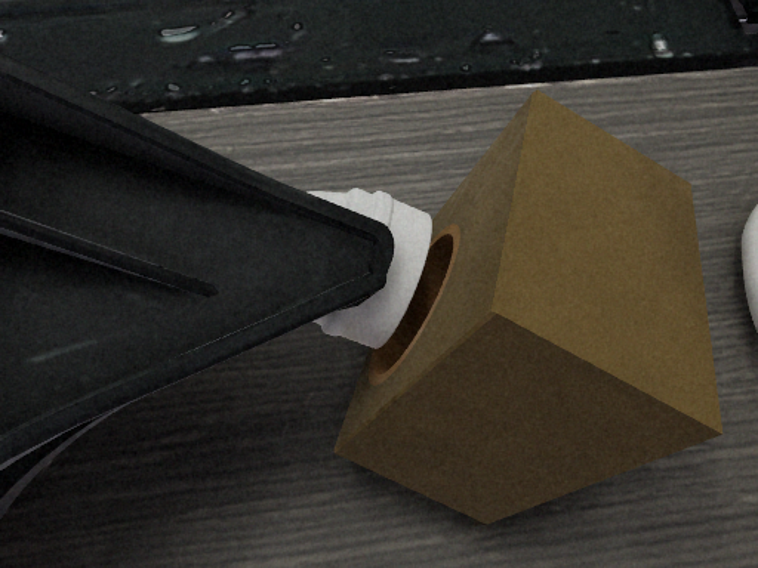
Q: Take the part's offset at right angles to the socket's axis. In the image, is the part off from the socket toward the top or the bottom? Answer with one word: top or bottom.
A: top
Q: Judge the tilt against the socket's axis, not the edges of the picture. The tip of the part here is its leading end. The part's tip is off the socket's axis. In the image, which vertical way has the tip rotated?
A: Up
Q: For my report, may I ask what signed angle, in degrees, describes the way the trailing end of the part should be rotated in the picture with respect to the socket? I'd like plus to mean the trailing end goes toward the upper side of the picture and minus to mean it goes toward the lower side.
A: +6°
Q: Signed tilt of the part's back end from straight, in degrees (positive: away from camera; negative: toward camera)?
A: -2°
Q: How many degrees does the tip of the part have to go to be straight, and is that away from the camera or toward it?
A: 2°, toward the camera
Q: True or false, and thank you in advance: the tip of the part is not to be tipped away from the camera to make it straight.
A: True
